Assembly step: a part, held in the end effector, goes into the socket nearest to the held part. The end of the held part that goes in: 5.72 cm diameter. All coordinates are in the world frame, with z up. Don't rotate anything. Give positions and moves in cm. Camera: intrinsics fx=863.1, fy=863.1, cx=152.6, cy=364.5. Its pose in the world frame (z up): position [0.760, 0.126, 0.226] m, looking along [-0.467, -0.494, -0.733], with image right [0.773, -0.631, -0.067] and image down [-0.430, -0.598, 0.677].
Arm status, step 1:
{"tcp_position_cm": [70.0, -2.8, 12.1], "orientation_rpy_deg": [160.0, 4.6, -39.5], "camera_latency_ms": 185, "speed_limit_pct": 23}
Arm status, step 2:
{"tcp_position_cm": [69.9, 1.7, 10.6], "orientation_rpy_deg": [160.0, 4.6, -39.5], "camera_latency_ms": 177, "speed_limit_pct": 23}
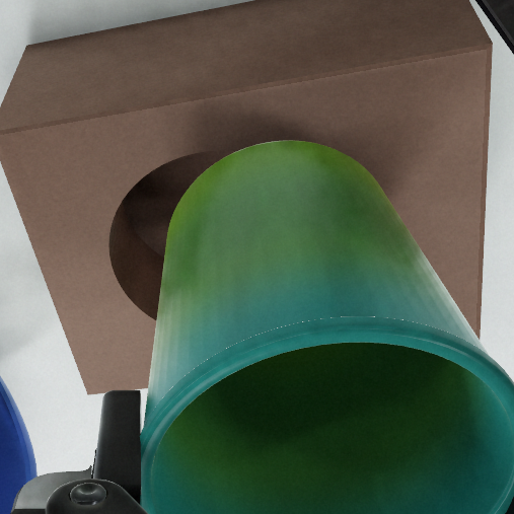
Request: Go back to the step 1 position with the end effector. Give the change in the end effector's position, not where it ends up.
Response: [0.1, -4.5, 1.5]
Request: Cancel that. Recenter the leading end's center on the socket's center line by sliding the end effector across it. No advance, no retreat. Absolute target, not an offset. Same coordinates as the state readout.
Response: [68.1, 1.5, 10.6]
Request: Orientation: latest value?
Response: [160.0, 4.6, -39.5]
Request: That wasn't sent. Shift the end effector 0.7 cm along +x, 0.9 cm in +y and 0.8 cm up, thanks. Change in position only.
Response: [0.7, 0.9, 0.8]
